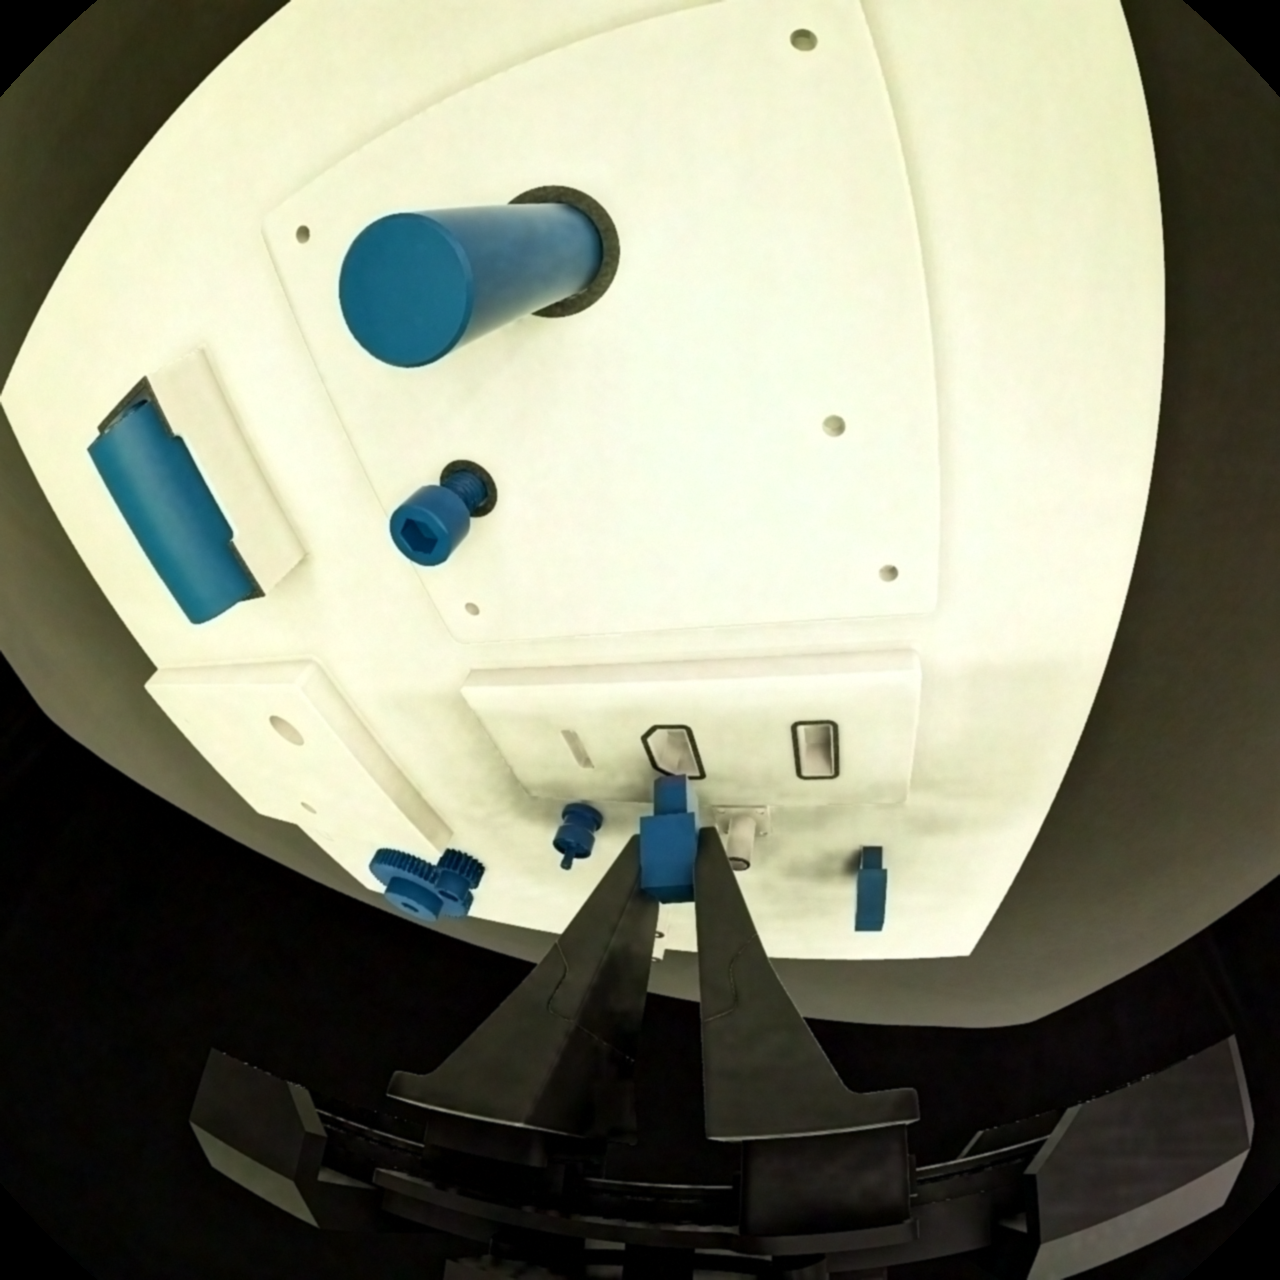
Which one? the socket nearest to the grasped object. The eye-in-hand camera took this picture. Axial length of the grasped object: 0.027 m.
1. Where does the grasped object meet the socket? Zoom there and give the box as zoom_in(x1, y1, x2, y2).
zoom_in(520, 610, 820, 910)
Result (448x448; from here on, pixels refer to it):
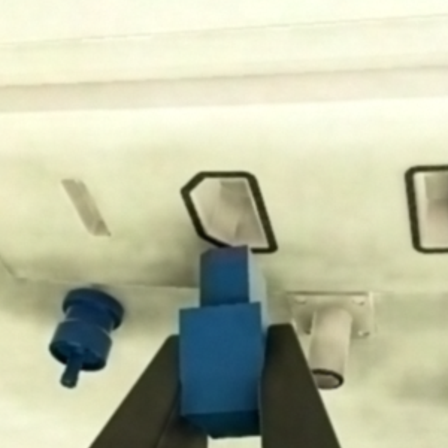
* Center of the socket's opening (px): (228, 214)
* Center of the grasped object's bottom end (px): (233, 266)
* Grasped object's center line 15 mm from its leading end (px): (235, 354)
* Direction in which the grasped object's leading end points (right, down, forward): [0.00, -0.80, 0.60]
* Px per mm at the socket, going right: 5.7
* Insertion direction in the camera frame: [0.23, -0.65, 0.73]
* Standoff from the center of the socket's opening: 12 mm
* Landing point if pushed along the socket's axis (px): (246, 208)
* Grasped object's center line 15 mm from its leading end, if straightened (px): (214, 345)

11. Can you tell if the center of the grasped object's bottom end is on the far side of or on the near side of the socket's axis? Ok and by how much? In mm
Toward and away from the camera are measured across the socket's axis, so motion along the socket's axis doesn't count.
3 mm to the near side

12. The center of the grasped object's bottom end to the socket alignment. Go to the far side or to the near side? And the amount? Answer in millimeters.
3 mm to the far side

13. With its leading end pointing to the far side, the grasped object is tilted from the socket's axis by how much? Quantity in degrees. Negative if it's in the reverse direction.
-11

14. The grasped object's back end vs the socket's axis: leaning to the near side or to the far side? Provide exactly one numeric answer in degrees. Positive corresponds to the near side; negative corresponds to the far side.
-11

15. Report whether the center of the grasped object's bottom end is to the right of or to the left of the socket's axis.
Right

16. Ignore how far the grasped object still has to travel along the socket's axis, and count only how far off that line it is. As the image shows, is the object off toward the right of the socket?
Yes
